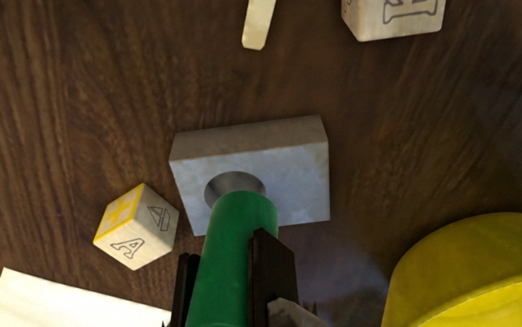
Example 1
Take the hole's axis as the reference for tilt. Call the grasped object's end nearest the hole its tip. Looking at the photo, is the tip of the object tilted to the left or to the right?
To the right.
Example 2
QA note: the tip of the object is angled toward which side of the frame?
Right
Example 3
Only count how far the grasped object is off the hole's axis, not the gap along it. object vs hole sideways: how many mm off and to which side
5 mm, right
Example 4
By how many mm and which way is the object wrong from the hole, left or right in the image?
5 mm right
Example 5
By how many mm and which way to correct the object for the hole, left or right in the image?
5 mm left
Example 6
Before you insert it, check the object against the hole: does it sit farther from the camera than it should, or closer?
Closer
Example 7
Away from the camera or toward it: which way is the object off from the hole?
toward
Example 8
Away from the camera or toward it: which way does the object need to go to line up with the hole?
away
